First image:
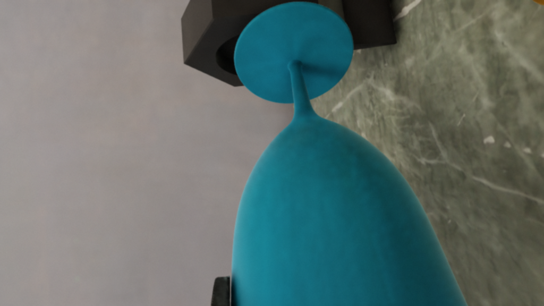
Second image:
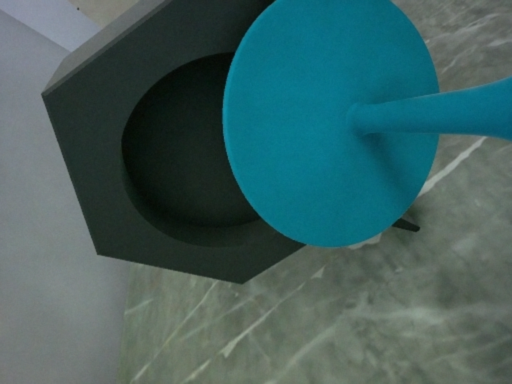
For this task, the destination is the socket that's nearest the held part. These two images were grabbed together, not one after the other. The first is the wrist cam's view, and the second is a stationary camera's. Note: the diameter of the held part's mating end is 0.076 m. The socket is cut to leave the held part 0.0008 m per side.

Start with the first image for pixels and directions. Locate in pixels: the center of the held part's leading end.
(293, 58)
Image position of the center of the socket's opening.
(267, 56)
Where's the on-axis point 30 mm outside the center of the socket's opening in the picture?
(271, 94)
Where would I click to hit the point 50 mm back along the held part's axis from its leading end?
(304, 114)
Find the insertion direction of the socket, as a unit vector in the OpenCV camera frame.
[-0.10, -0.98, 0.17]
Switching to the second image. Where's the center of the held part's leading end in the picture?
(342, 120)
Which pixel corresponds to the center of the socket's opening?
(234, 164)
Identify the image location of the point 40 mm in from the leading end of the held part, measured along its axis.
(463, 112)
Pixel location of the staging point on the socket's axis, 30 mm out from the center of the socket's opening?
(253, 214)
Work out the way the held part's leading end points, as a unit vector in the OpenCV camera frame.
[-0.41, -0.12, 0.90]
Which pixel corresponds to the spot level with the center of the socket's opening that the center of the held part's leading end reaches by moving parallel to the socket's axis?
(319, 97)
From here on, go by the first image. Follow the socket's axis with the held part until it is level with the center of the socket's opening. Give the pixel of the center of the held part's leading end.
(290, 30)
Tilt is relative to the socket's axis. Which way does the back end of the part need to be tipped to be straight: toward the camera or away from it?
The back end needs to be tipped away from the camera.
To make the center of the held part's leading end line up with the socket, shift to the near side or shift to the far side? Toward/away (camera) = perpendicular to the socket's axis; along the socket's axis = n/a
Far side
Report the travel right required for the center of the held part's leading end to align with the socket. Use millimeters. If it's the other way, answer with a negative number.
-17.7
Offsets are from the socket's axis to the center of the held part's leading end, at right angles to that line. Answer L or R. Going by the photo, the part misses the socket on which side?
R
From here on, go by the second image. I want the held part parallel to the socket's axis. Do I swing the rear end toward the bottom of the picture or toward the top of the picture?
Down
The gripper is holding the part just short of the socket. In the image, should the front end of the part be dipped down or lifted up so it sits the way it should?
up
